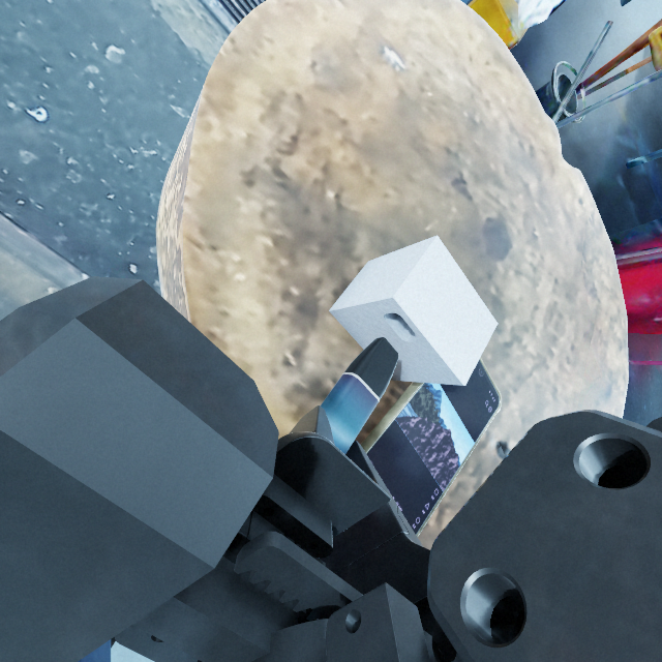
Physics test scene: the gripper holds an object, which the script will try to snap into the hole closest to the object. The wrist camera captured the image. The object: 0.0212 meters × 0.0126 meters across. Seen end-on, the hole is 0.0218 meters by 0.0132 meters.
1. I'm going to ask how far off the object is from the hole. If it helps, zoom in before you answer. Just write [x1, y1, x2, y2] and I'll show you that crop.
[270, 310, 450, 490]
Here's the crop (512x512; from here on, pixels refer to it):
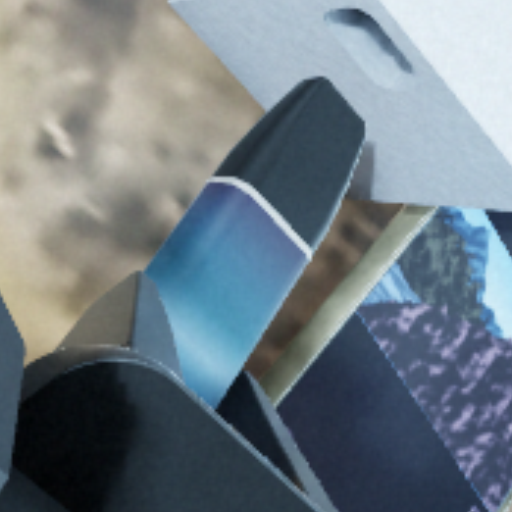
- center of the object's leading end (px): (338, 101)
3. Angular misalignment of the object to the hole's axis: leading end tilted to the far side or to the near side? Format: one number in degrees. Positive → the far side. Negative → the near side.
1
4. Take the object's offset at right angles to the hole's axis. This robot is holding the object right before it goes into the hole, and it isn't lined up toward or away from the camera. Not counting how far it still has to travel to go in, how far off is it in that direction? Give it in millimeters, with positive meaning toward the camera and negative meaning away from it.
+2 mm
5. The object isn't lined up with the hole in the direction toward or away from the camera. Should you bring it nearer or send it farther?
Farther
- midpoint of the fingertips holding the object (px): (161, 338)
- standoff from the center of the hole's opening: 1.4 cm
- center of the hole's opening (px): (372, 50)
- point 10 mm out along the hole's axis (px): (346, 89)
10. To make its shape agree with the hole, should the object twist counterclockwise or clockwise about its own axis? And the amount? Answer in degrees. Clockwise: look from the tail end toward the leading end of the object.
clockwise, 1 degree
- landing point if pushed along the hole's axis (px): (376, 45)
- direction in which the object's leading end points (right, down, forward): [0.56, -0.71, 0.42]
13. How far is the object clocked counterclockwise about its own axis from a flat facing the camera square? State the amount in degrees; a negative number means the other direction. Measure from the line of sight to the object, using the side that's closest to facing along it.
-31
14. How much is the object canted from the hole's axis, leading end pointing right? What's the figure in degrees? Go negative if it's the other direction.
0
